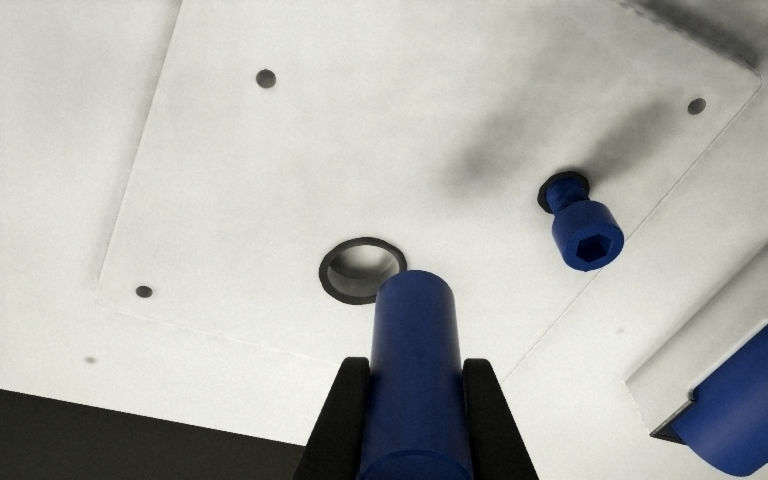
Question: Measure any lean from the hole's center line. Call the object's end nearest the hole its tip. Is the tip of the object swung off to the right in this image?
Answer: Yes.
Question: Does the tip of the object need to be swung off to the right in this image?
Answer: No.
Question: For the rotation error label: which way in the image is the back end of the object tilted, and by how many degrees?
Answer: Left, 6°
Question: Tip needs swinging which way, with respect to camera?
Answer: Toward the camera.
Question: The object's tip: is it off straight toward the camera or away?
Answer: Away, by 13°.
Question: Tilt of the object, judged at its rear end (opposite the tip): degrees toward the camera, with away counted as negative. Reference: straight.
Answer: 13°
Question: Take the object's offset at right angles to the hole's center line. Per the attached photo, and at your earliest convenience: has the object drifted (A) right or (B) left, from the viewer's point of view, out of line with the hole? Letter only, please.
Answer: A
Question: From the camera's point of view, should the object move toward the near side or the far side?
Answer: Toward the far side.
